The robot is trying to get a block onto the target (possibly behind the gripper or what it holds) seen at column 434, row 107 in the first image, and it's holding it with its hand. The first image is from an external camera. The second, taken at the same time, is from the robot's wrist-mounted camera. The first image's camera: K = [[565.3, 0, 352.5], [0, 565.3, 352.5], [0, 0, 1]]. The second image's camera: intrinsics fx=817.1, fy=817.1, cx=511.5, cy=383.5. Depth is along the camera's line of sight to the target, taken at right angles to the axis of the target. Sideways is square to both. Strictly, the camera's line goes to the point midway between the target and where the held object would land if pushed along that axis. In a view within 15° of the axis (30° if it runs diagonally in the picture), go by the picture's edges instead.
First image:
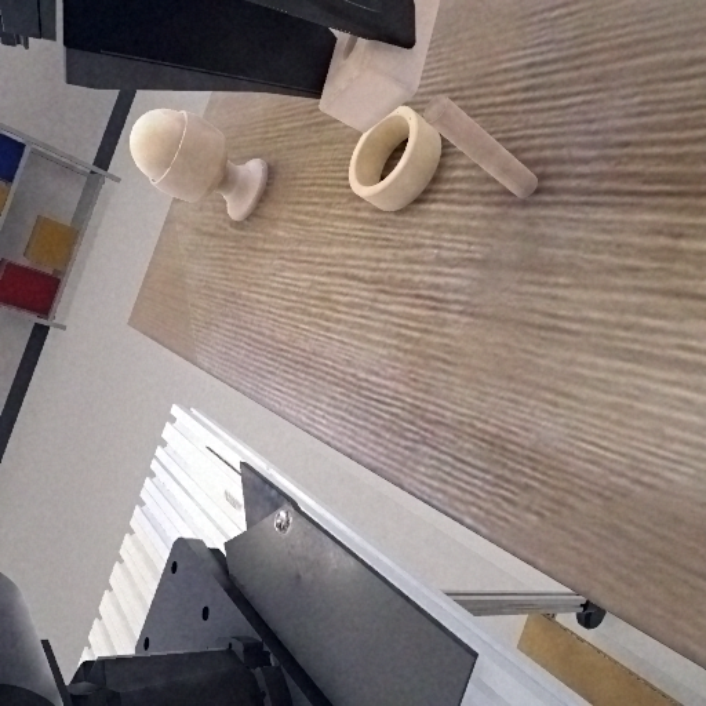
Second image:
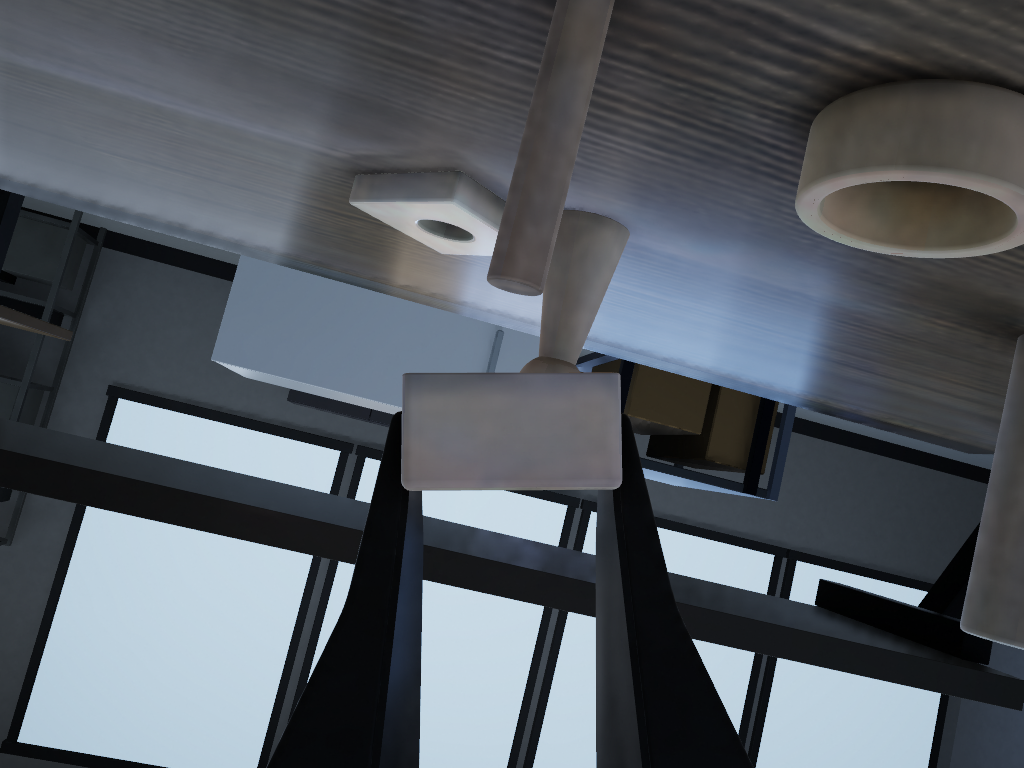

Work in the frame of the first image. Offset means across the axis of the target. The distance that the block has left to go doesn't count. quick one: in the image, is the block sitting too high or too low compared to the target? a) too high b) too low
a
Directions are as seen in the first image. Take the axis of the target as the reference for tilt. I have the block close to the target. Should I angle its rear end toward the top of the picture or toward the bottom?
Top
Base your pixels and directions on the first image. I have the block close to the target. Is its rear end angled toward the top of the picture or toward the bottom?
Bottom
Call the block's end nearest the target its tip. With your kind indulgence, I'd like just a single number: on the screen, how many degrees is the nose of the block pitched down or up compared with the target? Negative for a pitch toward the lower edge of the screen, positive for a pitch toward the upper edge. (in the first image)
+9°
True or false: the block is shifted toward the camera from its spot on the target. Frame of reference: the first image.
False
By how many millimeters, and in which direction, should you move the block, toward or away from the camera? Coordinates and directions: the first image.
5.0 mm toward the camera
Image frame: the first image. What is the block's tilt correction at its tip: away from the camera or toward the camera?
The tip needs 11° away from the camera.
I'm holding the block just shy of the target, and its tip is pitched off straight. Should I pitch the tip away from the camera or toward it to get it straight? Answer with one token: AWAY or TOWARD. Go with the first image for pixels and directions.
AWAY
